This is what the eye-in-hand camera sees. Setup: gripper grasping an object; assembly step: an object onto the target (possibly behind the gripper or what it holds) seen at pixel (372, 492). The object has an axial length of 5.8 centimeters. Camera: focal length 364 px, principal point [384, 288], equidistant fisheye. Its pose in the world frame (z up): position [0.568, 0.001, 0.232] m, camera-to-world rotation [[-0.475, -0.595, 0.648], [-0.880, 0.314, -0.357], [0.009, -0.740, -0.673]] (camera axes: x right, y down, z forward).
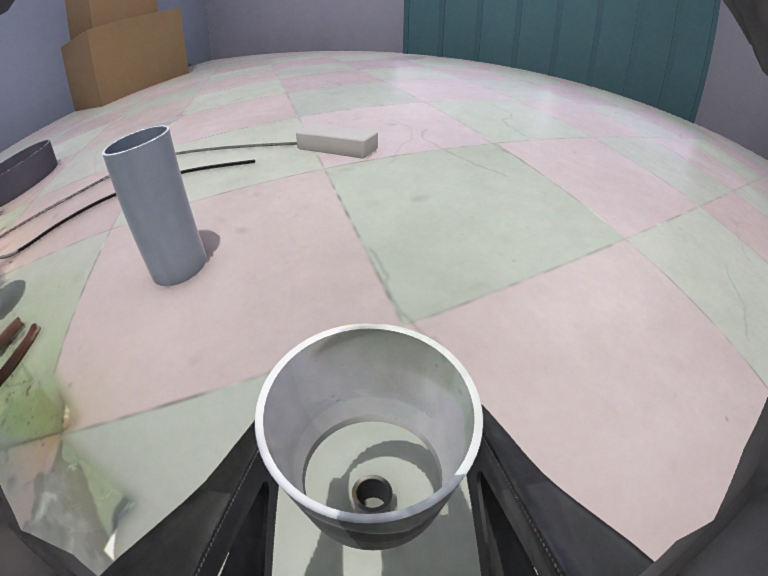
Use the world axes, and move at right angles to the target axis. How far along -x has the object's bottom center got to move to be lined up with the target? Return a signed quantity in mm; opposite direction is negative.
-3.1

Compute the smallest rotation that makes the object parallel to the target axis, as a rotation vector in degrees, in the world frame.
[0, 1, 0]

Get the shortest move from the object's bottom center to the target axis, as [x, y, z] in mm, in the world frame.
[3.1, -0.9, 0.0]

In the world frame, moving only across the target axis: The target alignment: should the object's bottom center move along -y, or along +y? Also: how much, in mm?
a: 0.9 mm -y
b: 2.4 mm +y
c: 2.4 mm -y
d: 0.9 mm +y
a

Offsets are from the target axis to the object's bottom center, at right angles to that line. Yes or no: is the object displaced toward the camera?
Yes

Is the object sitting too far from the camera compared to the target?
No

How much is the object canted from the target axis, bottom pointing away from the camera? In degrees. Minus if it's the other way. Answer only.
1

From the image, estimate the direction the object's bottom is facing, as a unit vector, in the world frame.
[0.01, -0.01, -1.00]

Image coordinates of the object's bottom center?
[372, 480]

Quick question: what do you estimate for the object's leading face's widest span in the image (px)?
145 px

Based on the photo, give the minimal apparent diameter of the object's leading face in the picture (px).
132 px

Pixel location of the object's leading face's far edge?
[368, 417]

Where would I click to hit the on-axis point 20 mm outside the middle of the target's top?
[371, 479]

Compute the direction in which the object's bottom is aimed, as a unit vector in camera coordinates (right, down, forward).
[-0.01, 0.73, 0.68]

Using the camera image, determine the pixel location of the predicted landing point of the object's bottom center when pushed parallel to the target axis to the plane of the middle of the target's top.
[373, 499]

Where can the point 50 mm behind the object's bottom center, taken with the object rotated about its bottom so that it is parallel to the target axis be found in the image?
[369, 421]
